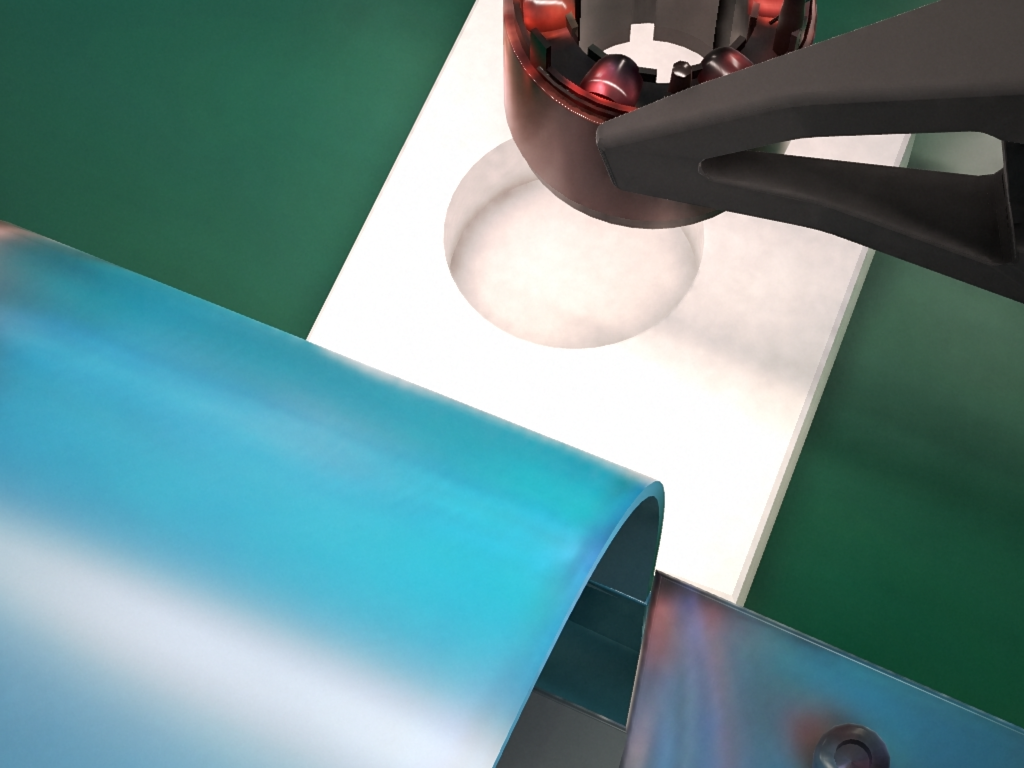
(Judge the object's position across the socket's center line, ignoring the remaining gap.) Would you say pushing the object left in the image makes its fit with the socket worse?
No
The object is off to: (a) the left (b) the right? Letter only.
b
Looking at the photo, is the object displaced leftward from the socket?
No
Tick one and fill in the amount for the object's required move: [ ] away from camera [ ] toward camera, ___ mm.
Away from camera, 6.2 mm
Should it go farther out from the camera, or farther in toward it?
Farther out from the camera, 6.2 mm.
